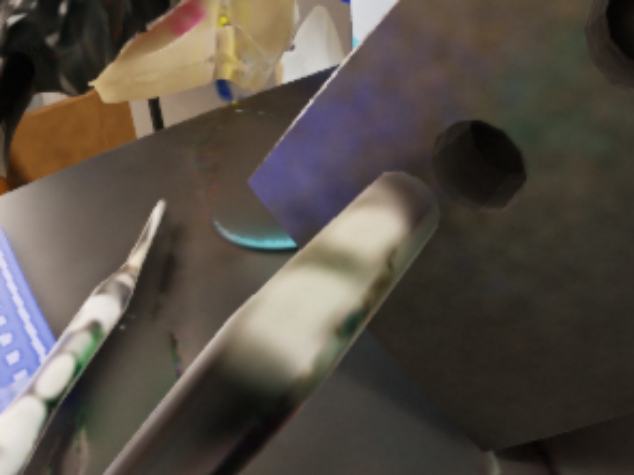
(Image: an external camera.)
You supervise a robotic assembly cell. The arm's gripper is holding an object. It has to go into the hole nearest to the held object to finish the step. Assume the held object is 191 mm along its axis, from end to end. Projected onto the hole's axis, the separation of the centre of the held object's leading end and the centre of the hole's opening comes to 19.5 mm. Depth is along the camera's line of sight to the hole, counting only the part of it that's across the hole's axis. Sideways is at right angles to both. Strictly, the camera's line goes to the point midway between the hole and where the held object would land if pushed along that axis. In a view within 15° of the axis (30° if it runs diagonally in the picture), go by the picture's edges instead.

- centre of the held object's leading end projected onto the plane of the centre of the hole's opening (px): (463, 152)
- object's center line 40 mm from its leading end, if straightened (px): (192, 389)
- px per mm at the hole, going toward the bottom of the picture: 5.9
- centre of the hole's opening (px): (477, 168)
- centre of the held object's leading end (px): (405, 204)
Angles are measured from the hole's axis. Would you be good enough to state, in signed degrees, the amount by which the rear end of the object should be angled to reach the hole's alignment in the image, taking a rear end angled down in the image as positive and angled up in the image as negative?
-4.3°
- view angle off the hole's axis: 34.1°
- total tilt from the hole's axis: 5.0°
